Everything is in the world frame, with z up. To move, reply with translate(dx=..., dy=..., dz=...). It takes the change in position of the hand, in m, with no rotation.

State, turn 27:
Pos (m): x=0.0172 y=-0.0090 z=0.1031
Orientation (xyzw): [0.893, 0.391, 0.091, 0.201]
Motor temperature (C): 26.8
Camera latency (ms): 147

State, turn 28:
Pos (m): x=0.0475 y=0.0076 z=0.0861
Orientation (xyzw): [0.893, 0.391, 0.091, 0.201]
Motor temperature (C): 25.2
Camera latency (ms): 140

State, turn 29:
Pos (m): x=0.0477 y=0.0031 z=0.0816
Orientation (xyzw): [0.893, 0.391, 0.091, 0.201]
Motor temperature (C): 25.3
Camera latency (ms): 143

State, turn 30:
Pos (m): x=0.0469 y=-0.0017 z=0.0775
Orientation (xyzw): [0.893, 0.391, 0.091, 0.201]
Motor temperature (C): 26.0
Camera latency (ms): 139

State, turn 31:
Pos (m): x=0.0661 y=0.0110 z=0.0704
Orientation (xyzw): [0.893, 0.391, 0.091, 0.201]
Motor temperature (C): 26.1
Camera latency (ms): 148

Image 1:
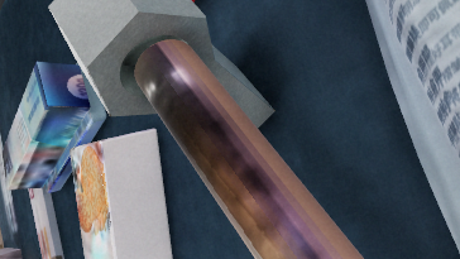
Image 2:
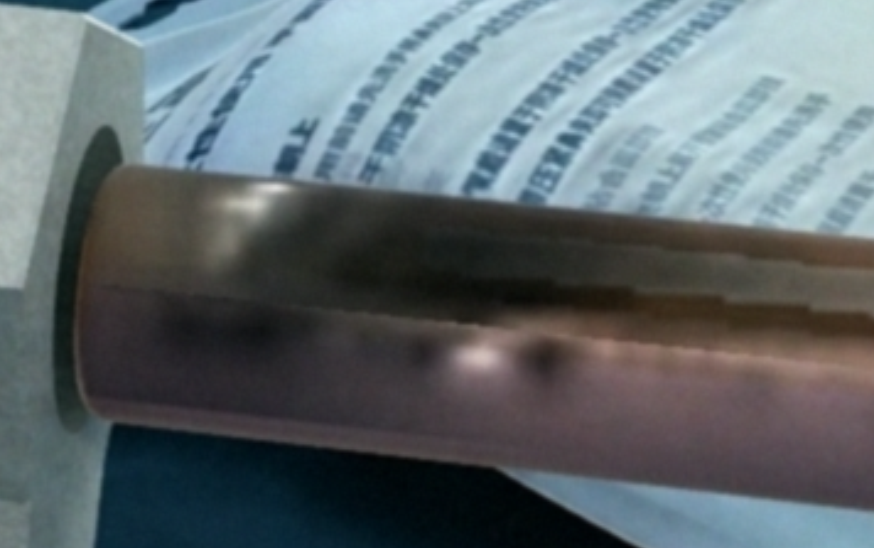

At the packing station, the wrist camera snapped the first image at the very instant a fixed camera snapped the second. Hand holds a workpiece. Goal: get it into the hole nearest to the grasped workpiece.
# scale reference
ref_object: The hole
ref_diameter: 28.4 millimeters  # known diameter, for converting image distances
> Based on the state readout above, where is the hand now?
x=0.0661 y=0.0110 z=0.0704
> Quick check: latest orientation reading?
[0.893, 0.391, 0.091, 0.201]
